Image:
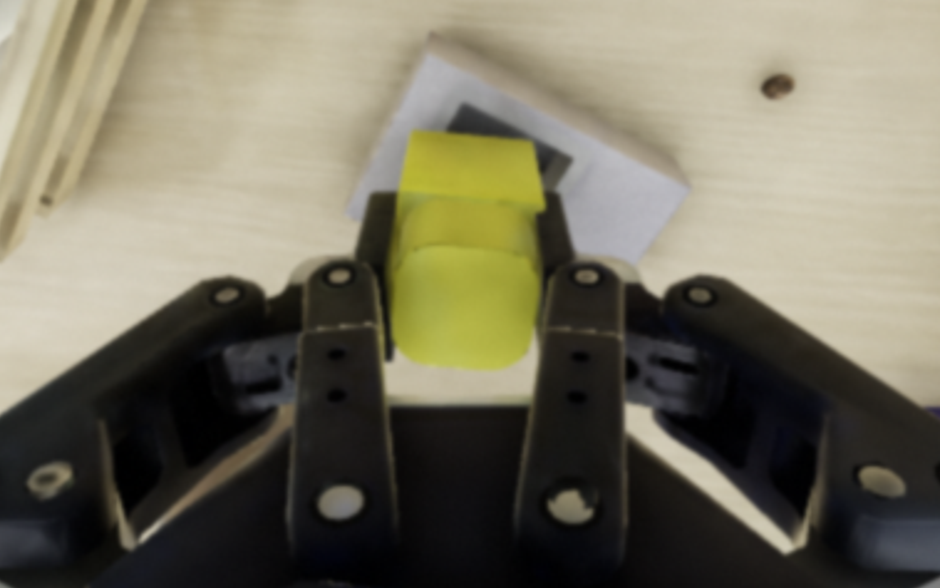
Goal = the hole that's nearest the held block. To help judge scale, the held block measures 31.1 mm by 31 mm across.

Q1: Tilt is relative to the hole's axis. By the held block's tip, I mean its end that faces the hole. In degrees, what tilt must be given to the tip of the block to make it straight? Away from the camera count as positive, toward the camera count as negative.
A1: -2°

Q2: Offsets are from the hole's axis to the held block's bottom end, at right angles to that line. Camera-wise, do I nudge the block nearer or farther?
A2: nearer

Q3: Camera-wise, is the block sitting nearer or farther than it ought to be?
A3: farther

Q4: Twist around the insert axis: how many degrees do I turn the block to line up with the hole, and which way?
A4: 22°, clockwise

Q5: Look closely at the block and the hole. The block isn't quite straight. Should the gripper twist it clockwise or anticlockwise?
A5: clockwise

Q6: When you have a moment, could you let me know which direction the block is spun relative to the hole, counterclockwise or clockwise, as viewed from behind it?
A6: Counterclockwise

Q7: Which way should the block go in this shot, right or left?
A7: It should go right.
